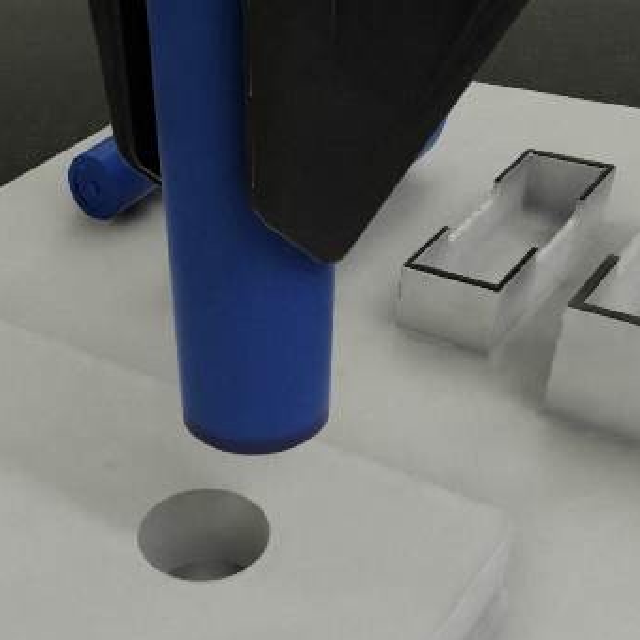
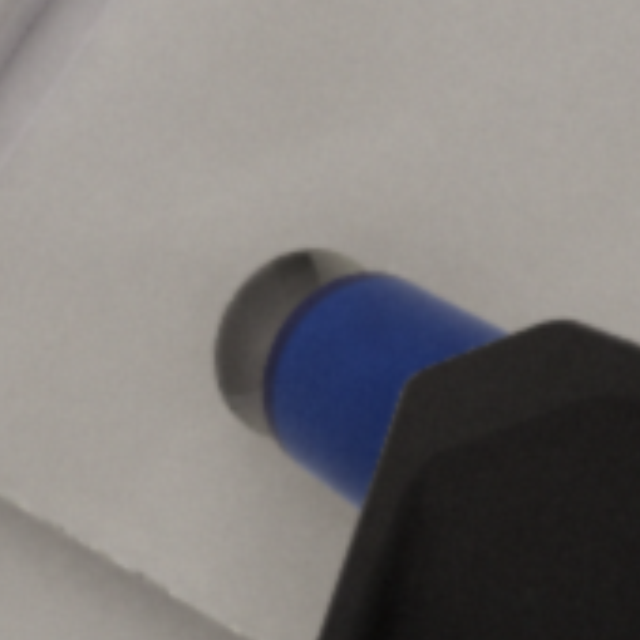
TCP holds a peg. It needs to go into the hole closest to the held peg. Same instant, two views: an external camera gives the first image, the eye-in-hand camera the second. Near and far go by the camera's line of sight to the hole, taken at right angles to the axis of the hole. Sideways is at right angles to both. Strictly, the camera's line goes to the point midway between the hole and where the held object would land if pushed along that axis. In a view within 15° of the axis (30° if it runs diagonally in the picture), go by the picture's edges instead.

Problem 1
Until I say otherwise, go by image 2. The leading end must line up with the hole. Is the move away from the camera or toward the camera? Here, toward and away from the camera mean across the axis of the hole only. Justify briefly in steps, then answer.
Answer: Image 2: leading end at (356, 374), hole at (305, 345)
Image 1: leading end at (255, 412), hole at (203, 532)
Let g be the gap along the axis, d the offset away from image 2's camera, and s the offset downward in image 2
s ≈ 0.0 mm
In image 2 it looks 4.3 mm out along the axis: 0.52 g + 0.86 d = 4.3
In image 1 it looks 6.7 mm across the axis (right is positive): -0.82 d + 0.57 s = 6.7
Solving: g = 21.8 mm, d = -8.2 mm
Final answer: away
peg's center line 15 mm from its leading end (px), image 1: (252, 287)
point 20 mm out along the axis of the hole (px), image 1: (193, 405)
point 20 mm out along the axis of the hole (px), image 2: (422, 411)
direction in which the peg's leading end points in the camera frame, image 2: [-0.47, -0.22, 0.86]
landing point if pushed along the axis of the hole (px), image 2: (233, 304)
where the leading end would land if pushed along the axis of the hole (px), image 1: (259, 553)
